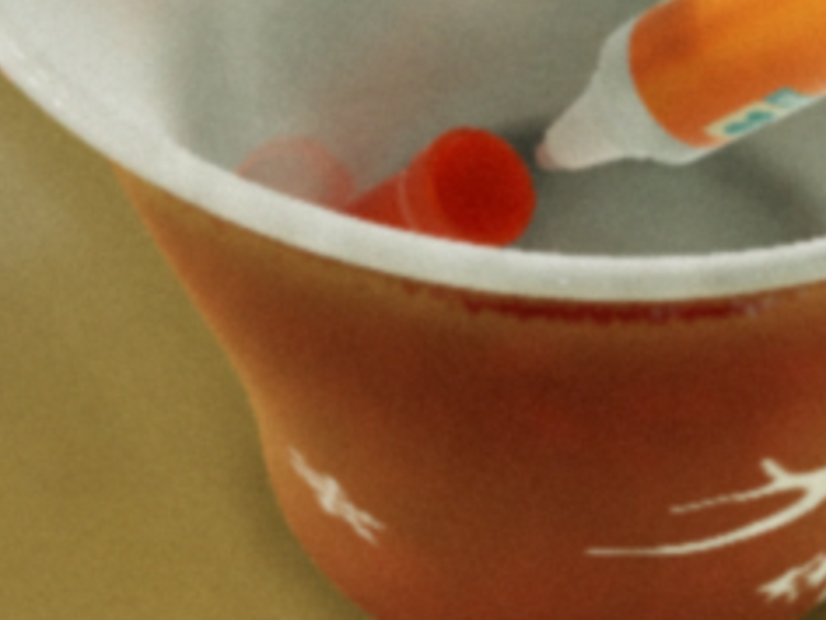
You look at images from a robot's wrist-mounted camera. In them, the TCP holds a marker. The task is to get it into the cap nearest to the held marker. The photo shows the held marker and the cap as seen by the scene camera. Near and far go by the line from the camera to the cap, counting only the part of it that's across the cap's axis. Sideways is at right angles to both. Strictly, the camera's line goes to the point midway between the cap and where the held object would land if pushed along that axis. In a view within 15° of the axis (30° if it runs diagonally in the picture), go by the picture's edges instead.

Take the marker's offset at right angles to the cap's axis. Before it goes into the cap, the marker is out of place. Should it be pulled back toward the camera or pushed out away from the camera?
Pulled back
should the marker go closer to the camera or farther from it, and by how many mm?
closer to the camera, 9 mm
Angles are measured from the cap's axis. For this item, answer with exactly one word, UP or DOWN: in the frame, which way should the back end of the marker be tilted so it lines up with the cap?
DOWN
